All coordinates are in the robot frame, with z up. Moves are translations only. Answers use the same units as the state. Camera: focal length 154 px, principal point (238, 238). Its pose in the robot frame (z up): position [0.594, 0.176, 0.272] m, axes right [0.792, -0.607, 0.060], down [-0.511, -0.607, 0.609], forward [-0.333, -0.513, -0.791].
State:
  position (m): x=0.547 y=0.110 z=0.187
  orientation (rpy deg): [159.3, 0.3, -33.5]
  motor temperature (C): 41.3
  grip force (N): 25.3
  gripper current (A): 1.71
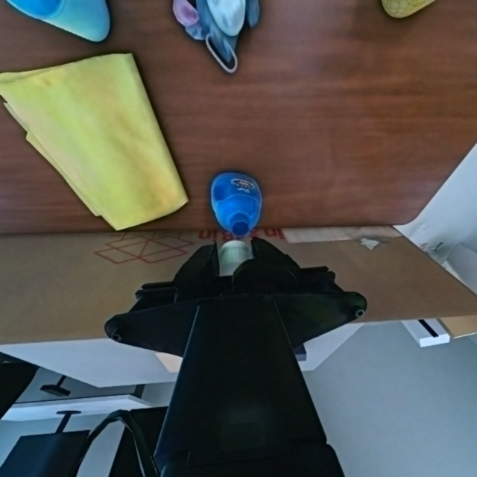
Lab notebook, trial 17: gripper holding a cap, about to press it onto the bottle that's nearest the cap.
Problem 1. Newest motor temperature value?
41.3 C

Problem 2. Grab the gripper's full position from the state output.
x=0.547 y=0.110 z=0.187
